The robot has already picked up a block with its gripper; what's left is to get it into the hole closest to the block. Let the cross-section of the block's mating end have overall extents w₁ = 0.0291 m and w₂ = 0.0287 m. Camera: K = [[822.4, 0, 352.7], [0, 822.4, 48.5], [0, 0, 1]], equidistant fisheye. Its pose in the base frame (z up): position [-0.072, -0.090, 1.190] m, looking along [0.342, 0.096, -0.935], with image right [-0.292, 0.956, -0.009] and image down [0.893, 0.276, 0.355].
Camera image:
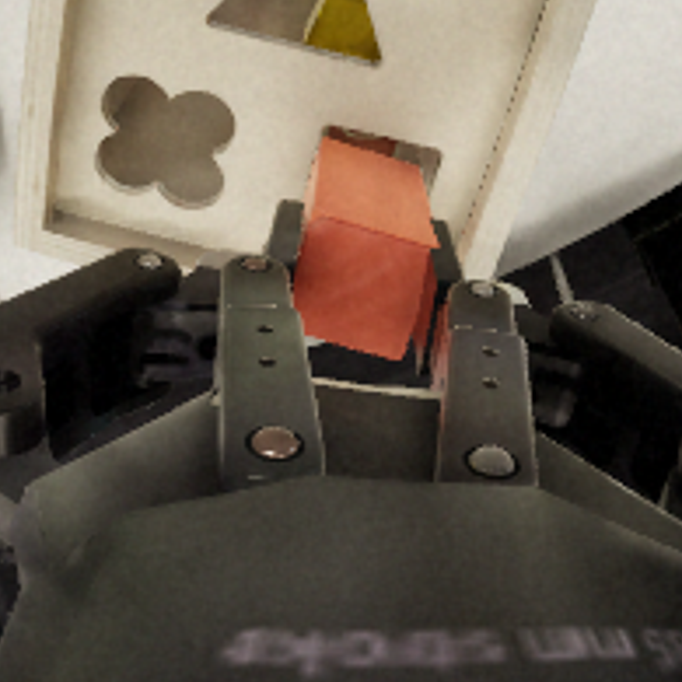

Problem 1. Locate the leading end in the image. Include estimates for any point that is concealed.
(356, 197)
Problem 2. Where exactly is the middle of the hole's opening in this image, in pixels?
(368, 189)
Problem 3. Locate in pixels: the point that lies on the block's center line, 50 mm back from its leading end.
(358, 272)
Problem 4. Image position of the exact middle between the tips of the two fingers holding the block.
(358, 251)
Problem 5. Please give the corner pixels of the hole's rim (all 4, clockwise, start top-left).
(323, 123), (444, 150), (410, 250), (295, 226)
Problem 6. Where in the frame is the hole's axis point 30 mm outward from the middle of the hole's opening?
(369, 249)
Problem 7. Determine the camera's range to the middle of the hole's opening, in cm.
23.6 cm
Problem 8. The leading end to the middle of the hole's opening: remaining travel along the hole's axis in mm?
4 mm
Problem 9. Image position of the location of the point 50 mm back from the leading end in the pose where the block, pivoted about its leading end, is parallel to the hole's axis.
(354, 309)
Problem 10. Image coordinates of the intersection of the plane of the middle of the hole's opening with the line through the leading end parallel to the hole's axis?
(356, 190)
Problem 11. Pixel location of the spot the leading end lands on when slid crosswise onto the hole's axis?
(368, 197)
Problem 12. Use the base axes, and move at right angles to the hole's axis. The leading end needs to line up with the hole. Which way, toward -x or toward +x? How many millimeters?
-x, 1 mm
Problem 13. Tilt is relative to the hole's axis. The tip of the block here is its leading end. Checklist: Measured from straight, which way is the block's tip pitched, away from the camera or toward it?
The tip is pitched 11° away from the camera.
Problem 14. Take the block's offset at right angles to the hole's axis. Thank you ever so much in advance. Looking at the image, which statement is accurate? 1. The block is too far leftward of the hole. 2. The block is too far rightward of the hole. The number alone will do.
1
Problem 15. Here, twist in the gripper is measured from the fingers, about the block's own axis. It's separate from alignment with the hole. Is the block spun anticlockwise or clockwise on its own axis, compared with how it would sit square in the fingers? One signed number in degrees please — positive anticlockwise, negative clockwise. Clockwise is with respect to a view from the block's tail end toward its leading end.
-10
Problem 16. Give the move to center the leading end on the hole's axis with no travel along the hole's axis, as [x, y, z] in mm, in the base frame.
[-1.2, 3.3, 0.0]
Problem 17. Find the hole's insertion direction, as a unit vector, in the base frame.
[0.00, 0.00, -1.00]
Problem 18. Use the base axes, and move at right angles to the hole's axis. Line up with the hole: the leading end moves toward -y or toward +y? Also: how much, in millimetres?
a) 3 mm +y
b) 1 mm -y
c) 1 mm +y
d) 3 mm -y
a
